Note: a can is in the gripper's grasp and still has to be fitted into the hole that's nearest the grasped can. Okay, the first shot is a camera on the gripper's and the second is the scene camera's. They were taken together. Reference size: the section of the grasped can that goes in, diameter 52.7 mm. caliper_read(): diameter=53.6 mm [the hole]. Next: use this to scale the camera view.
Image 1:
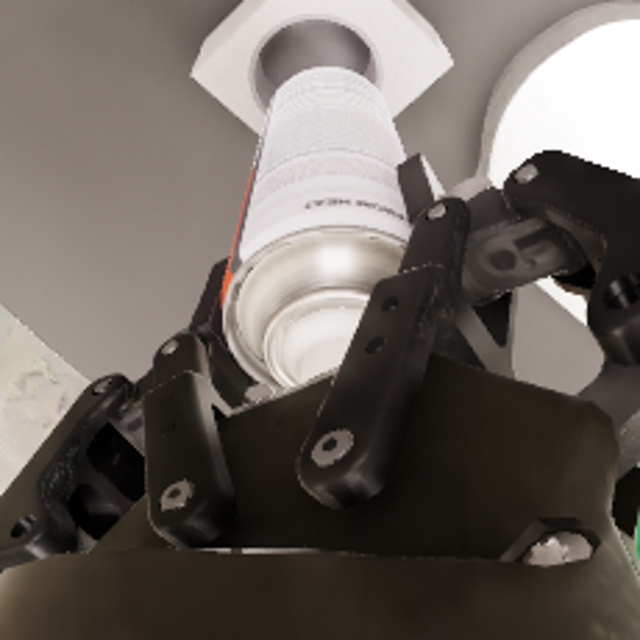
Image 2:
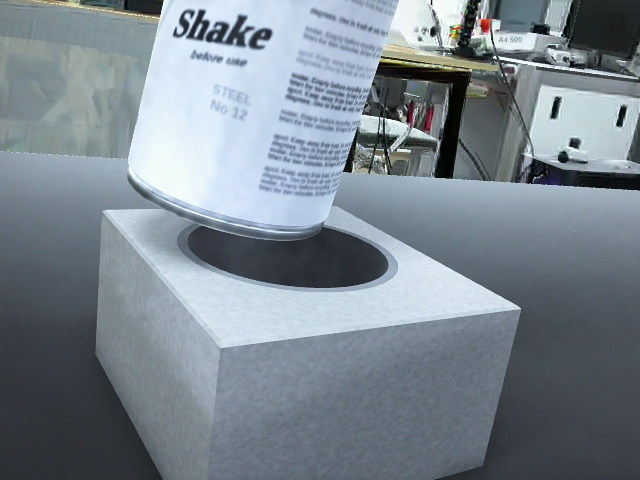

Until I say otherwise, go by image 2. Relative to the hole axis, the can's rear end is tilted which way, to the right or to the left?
right
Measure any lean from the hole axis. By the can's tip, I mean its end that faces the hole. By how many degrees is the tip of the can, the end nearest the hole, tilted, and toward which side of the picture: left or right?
9° to the left
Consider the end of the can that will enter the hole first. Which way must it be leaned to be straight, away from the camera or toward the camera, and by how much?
Toward the camera, 2°
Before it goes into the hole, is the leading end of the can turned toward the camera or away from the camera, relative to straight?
away
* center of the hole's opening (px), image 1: (315,77)
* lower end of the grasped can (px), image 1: (327,124)
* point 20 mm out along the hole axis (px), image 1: (316,97)
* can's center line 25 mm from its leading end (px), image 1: (328,144)
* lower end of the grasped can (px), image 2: (227,199)
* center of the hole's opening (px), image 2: (289,248)
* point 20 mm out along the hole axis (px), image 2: (298,175)
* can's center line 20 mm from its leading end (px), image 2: (247,125)
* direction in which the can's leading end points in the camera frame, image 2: [-0.30, 0.90, 0.31]
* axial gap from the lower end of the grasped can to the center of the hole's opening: 11 mm
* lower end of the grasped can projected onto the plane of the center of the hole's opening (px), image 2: (222,240)
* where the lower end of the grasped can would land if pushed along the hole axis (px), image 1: (326,111)
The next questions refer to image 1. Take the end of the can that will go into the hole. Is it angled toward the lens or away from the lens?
Away from the lens
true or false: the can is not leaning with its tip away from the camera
false
